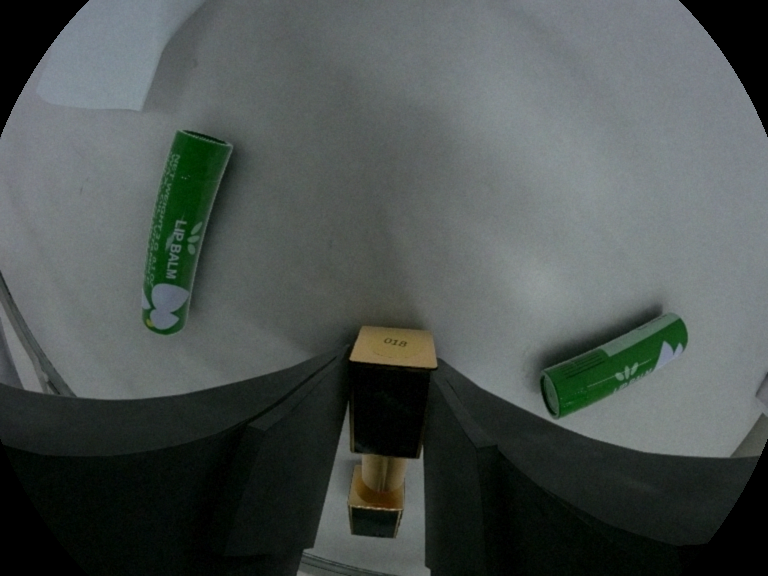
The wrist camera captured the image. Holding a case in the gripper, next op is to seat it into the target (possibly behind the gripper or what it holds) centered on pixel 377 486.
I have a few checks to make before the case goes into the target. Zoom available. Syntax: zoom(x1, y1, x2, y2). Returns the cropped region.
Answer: zoom(290, 370, 460, 540)
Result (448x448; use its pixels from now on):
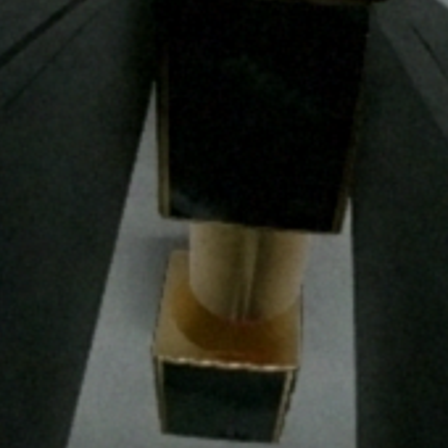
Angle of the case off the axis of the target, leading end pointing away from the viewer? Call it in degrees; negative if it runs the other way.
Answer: -2
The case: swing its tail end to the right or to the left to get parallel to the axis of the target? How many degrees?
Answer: 0°
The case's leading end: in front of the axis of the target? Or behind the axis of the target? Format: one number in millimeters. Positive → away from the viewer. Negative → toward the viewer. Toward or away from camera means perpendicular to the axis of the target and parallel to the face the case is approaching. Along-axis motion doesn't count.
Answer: -0.4
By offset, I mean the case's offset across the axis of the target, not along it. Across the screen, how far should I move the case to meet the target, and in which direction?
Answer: 1.9 mm to the left
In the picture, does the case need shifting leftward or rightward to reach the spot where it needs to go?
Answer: It needs shifting leftward.
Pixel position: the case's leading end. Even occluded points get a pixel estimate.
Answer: (244, 295)
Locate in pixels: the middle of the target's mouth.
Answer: (230, 306)
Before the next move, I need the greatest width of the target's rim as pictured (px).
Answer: 119 px
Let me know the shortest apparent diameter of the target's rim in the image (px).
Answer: 93 px
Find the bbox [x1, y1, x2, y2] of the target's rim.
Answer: [171, 261, 289, 355]
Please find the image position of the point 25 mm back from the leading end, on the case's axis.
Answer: (253, 198)
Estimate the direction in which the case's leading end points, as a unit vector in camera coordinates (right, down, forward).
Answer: [-0.06, 0.96, 0.28]
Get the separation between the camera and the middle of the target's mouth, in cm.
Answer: 13.2 cm
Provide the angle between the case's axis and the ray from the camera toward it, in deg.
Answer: 34°
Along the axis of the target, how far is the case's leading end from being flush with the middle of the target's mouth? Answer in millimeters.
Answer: 4.5 mm
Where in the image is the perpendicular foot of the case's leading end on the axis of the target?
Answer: (231, 292)
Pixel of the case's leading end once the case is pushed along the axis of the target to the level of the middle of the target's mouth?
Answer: (242, 309)
